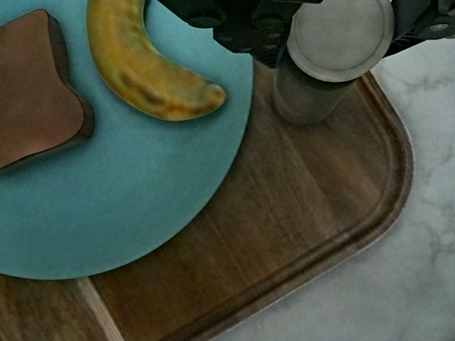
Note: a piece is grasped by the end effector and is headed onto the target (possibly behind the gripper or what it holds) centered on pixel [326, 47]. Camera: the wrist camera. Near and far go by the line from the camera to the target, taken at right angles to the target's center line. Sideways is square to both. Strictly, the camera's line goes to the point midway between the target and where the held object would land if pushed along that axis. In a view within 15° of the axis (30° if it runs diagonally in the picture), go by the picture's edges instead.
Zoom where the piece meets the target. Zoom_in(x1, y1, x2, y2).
zoom_in(270, 0, 430, 160)
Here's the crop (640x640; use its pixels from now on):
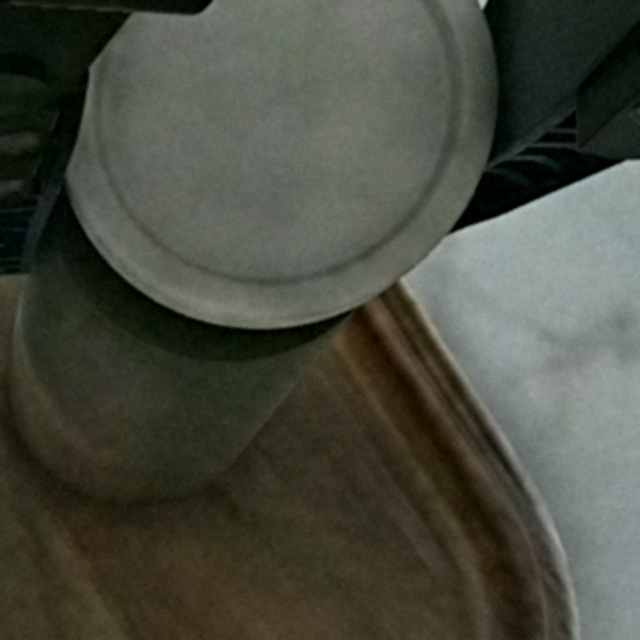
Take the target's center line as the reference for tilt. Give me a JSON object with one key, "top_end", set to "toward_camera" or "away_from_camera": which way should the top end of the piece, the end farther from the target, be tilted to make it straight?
{"top_end": "away_from_camera"}
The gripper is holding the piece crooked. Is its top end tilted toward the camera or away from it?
toward
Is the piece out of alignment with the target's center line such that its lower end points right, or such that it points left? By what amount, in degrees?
Left, 2°
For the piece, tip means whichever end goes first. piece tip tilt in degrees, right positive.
-2
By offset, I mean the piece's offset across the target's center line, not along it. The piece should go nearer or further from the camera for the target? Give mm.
Nearer, 2.6 mm.
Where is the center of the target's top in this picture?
[225, 188]
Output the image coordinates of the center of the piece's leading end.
[265, 119]
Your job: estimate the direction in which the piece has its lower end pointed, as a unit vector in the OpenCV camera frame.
[0.07, -0.02, 1.00]
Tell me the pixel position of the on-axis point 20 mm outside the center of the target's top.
[264, 112]
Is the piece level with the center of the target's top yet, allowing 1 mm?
No
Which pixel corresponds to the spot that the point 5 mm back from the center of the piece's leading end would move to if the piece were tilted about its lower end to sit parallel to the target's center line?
[276, 97]
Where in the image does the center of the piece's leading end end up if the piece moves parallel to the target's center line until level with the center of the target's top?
[239, 169]
